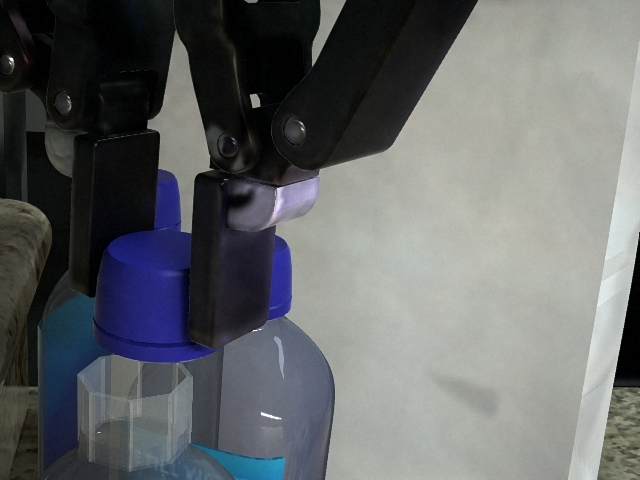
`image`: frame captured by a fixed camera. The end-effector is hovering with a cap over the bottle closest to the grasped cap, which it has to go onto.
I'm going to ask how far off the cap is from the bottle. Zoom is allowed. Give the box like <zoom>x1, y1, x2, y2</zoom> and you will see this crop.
<zoom>30, 230, 280, 480</zoom>
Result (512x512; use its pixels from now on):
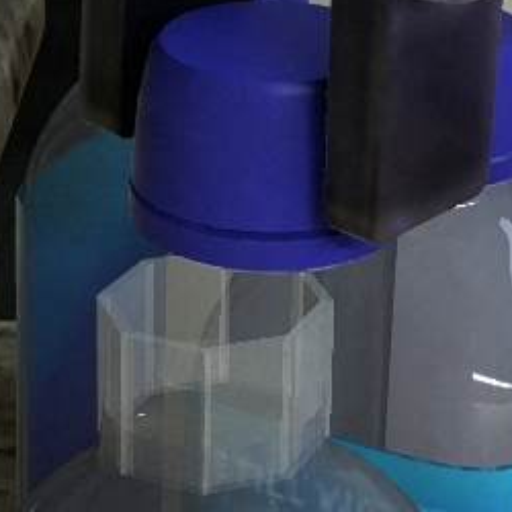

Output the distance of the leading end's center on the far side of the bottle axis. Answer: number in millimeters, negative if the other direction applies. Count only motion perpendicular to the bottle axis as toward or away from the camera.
4.8

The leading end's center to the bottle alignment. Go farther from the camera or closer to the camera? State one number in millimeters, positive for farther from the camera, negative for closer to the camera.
-4.8
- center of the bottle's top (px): (216, 297)
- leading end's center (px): (270, 215)
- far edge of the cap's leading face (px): (270, 157)
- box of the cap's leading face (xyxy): [128, 158, 409, 279]
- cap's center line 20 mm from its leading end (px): (275, 51)
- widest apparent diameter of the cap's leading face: 281 px
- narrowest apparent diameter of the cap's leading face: 121 px
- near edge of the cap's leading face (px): (270, 279)
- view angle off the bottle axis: 63 degrees
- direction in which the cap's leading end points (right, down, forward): [-0.08, 0.94, 0.34]
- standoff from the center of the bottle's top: 8.0 mm
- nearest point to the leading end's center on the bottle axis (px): (217, 232)
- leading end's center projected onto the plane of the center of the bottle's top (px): (268, 278)
